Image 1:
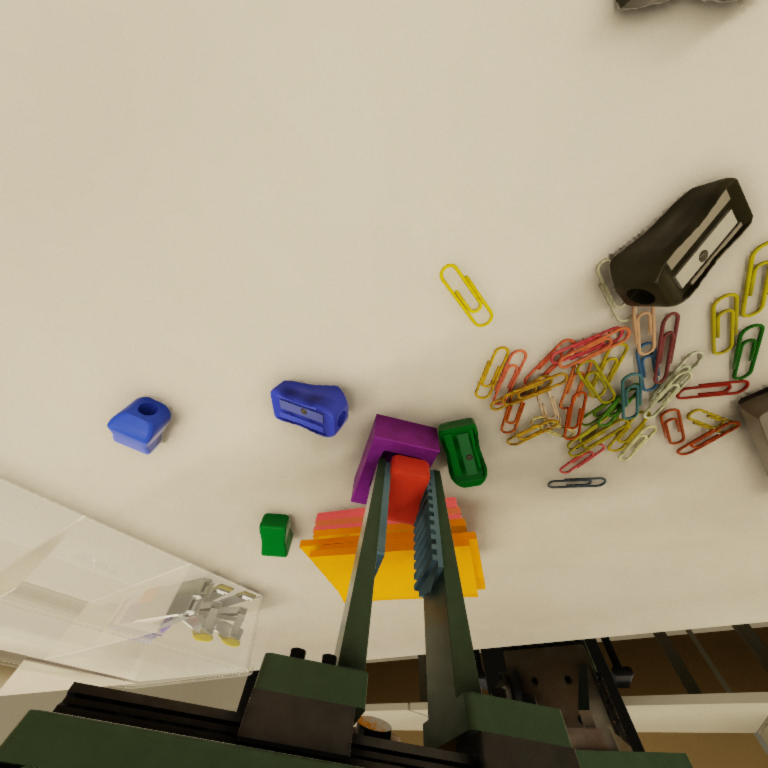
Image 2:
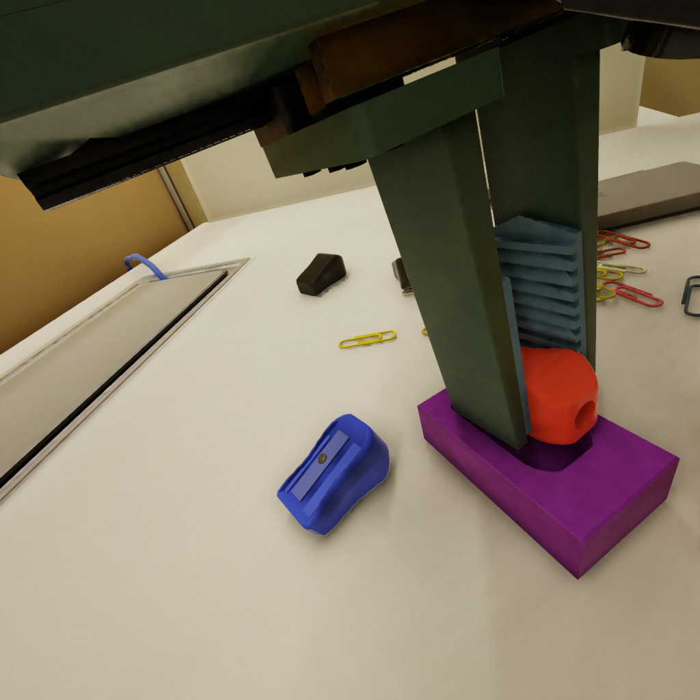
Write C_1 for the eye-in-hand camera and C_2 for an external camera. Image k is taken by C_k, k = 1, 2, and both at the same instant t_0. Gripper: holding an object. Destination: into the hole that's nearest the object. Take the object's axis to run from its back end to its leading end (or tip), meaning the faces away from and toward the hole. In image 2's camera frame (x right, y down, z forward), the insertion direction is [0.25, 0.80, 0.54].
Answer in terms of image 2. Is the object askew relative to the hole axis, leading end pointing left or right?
Right
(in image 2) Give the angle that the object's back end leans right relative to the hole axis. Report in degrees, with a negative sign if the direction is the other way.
-3.5
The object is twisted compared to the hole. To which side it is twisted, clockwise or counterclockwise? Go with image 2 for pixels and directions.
Counterclockwise
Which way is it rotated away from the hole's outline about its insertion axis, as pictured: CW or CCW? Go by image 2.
CCW
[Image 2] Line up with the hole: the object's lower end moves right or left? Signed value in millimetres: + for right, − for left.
-2.2
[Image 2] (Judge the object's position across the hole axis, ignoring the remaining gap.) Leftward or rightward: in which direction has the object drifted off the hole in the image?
Rightward
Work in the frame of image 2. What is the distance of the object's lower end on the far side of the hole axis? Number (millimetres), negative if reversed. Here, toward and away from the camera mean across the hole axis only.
4.5
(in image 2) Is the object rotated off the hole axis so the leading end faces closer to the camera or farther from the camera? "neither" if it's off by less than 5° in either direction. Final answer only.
neither
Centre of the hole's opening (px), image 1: (393,476)
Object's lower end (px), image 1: (402,479)
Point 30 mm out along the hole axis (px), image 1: (392,531)
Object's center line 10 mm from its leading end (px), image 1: (402,495)
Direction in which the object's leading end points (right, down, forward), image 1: [0.07, -0.52, 0.85]
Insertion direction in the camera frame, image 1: [0.05, -0.57, 0.82]
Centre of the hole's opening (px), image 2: (518,420)
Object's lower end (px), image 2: (526,404)
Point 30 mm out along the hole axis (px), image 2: (516,334)
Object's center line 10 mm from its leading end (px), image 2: (524,378)
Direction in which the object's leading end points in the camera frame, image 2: [0.31, 0.80, 0.51]
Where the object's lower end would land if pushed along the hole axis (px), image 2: (526,409)
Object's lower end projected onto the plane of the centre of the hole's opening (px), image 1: (402,476)
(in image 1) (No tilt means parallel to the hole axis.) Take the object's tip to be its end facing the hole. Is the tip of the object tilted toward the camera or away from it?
away
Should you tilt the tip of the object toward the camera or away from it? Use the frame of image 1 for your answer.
toward
